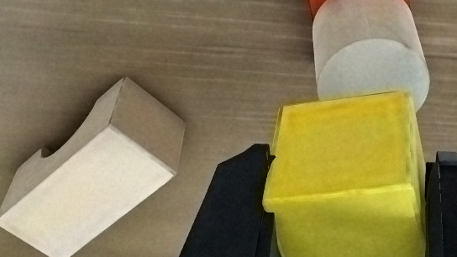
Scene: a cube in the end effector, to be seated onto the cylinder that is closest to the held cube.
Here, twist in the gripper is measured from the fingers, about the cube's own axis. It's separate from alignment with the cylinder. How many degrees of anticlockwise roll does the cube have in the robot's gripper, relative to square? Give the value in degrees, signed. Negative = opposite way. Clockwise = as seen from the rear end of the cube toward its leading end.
11
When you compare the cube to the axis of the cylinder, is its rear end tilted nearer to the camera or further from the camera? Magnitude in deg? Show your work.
Leading end at [356, 146]
20 mm back along its center line: [353, 211]
If it were straight, that would be at [364, 209]
The difference has a component of 1.0 px further from the camera
At about 3.55 px/mm, that's 1.0 / 3.55 = 0.3 mm
Its rear end leans asin(0.3 / 20) = 1° that way, so its leading end points nearer to the camera
Answer: further, 1 degree
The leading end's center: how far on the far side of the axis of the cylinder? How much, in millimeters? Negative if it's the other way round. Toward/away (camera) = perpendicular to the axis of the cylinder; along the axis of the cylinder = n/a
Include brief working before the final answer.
Leading end at [356, 146], cylinder at [373, 87]
Gap along the axis ≈ 26.7 mm
Pushed straight on, it lands at [346, 79]
Its miss has a component of 12.3 px nearer to the camera
Scale that way ≈ 3.13 px/mm
Offset = 12.3 / 3.13 = 3.9 mm
Answer: -3.9
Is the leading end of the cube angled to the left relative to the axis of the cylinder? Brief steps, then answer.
Leading end at [356, 146]
20 mm back along its center line: [353, 211]
If it were straight, that would be at [364, 209]
The difference has a component of 11.9 px to the left
At about 4.89 px/mm, that's 11.9 / 4.89 = 2.4 mm
Its rear end leans asin(2.4 / 20) = 7° that way, so its leading end points to the right
Answer: no
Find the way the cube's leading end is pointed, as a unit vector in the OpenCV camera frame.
[0.08, -0.54, 0.84]
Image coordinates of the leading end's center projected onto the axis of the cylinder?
[386, 154]
